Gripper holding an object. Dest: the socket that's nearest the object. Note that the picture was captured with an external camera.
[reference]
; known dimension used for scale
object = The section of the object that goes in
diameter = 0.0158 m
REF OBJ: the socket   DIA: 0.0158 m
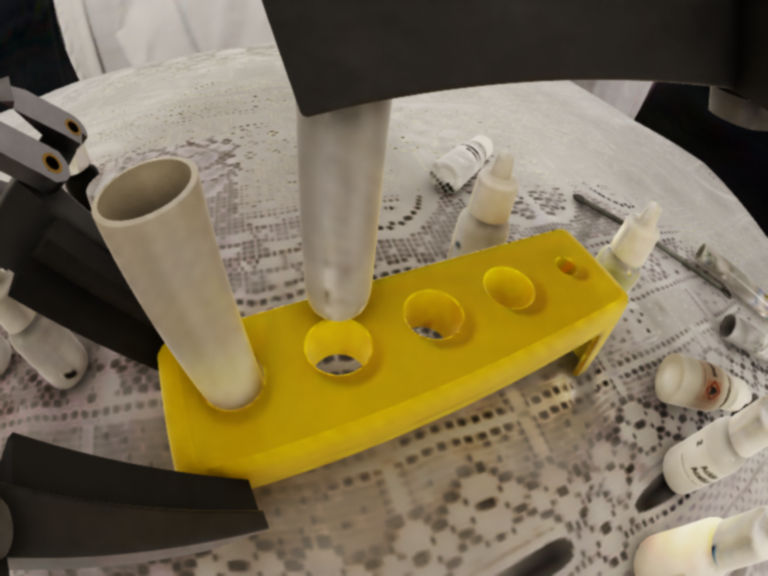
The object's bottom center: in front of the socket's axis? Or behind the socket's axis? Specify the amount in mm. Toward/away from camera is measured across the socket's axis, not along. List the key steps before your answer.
Bottom at (338, 305), socket at (338, 345)
Gap along the axis ≈ 4.2 mm
Pushed straight in, it lands at (338, 315)
Its miss has a component of 29.8 px away from the viewer
Scale that way ≈ 3.27 px/mm
Offset = 29.8 / 3.27 = 9.1 mm
Final answer: Behind, 9.1 mm
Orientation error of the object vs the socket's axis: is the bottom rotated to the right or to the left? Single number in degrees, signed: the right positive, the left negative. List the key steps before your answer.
Bottom at (338, 305)
30 mm back along its center line: (339, 200)
If it were straight, that would be at (338, 208)
The difference has a component of 1.3 px to the right
At about 5.1 px/mm, that's 1.3 / 5.1 = 0.3 mm
Its back end leans asin(0.3 / 30) = 1° that way, so its bottom points to the left
Final answer: -1
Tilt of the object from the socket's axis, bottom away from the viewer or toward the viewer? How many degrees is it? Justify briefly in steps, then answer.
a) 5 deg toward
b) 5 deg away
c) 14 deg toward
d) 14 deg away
Bottom at (338, 305)
30 mm back along its center line: (339, 200)
If it were straight, that would be at (338, 208)
The difference has a component of 8.4 px away from the viewer
At about 3.0 px/mm, that's 8.4 / 3.0 = 2.8 mm
Its back end leans asin(2.8 / 30) = 5° that way, so its bottom points toward the viewer
Final answer: a
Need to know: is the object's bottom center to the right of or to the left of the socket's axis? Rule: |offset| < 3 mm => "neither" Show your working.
Bottom at (338, 305), socket at (338, 345)
Gap along the axis ≈ 4.2 mm
Pushed straight in, it lands at (338, 315)
Its miss has a component of 0.1 px to the left
Scale that way ≈ 3.97 px/mm
Offset = 0.1 / 3.97 = 0.0 mm
Final answer: neither
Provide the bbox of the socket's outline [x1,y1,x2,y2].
[306, 318, 371, 373]
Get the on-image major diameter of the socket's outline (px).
65 px
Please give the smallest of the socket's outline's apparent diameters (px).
55 px
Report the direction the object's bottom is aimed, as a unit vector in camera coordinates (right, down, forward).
[-0.09, 0.72, 0.68]
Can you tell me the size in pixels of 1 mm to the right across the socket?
4.1
